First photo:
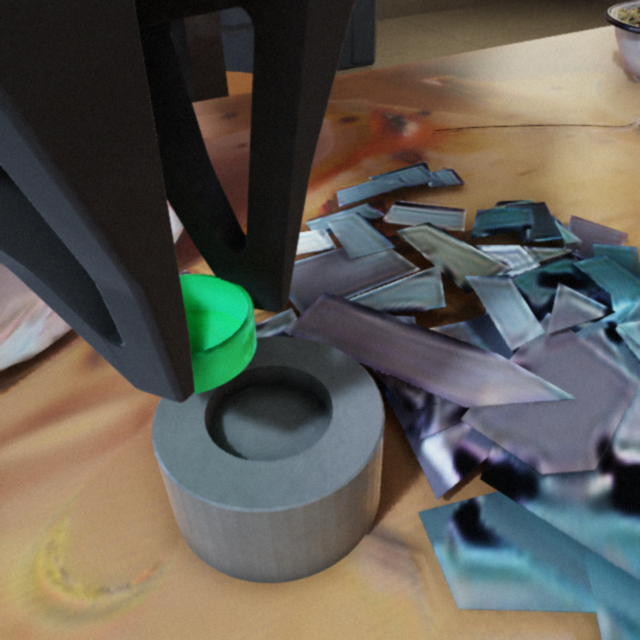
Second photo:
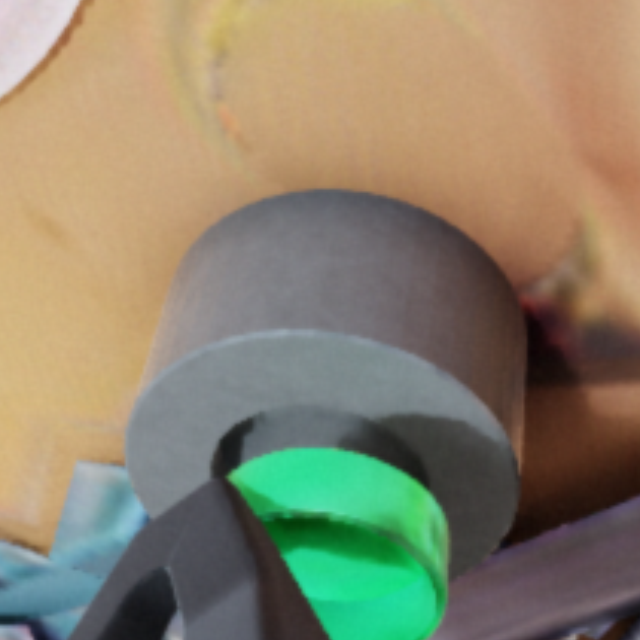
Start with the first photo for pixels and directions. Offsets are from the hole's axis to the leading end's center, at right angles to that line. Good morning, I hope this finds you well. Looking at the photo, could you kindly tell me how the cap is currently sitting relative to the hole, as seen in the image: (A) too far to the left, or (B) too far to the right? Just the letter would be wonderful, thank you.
A

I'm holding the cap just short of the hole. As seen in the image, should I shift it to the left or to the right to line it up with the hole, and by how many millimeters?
To the right, 16 mm
